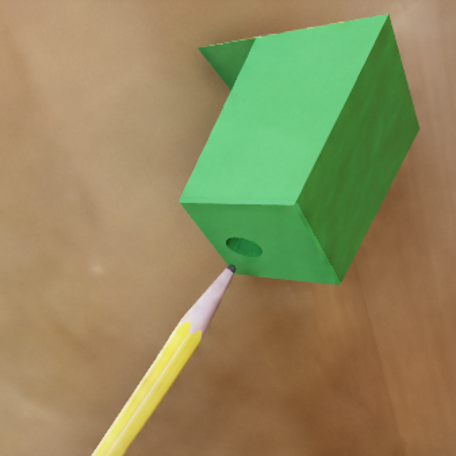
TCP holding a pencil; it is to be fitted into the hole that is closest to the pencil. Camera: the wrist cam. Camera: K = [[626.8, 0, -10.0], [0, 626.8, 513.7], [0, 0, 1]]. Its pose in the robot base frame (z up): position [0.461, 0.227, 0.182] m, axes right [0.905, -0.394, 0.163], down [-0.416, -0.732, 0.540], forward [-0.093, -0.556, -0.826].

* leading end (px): (234, 264)
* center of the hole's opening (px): (244, 247)
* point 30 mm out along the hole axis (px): (183, 369)
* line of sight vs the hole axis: 67 degrees
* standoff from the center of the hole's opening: 2.2 mm
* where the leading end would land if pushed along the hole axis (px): (238, 255)
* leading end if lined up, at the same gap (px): (239, 256)
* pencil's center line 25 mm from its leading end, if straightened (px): (185, 363)
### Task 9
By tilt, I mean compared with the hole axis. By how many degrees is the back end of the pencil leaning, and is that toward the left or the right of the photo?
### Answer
9°, toward the left.
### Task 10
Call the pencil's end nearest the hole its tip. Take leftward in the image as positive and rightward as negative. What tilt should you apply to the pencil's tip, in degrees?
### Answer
9°
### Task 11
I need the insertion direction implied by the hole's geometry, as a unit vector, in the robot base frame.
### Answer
[0.77, 0.55, -0.34]
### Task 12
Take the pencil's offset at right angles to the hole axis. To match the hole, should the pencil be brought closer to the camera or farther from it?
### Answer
Closer
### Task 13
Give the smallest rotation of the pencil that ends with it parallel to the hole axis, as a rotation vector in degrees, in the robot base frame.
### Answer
[-12, 16, -2]
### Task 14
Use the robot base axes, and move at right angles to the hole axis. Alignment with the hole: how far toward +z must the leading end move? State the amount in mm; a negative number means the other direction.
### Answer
+4.2
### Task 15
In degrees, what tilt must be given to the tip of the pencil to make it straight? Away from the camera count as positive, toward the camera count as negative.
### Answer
+18°
